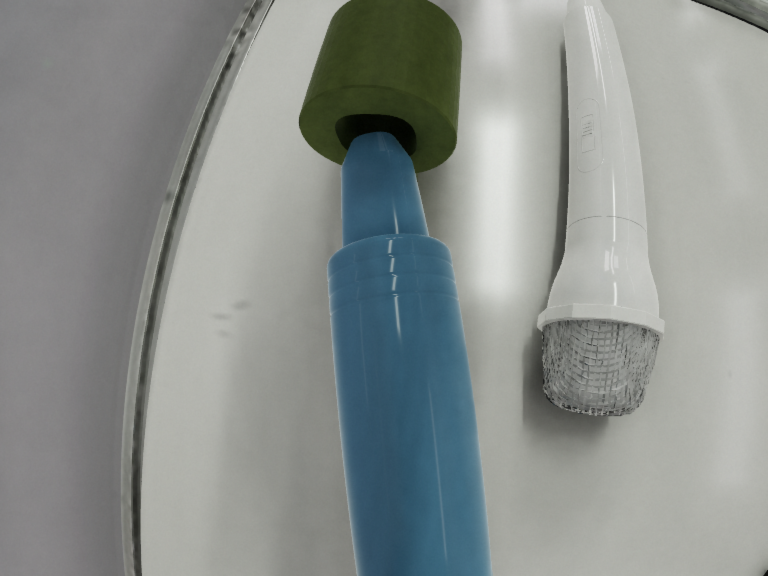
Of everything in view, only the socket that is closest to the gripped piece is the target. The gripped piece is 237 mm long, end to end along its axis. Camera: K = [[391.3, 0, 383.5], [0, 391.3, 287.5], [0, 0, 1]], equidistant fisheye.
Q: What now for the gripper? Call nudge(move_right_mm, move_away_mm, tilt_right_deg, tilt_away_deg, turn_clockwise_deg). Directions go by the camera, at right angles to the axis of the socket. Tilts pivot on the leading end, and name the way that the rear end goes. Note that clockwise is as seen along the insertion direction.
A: nudge(-0.1, -2.5, -13, 6, 0)
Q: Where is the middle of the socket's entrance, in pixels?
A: [376, 138]
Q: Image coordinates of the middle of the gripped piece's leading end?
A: [375, 148]
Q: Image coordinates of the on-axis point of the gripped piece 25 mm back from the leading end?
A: [384, 222]
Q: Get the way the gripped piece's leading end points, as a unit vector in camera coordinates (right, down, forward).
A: [-0.11, -0.96, 0.28]
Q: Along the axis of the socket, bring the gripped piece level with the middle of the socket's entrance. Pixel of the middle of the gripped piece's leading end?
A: [376, 142]
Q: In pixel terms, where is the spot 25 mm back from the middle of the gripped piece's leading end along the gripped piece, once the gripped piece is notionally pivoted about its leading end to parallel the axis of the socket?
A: [361, 225]
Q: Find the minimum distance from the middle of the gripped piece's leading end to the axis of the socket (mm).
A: 2.5
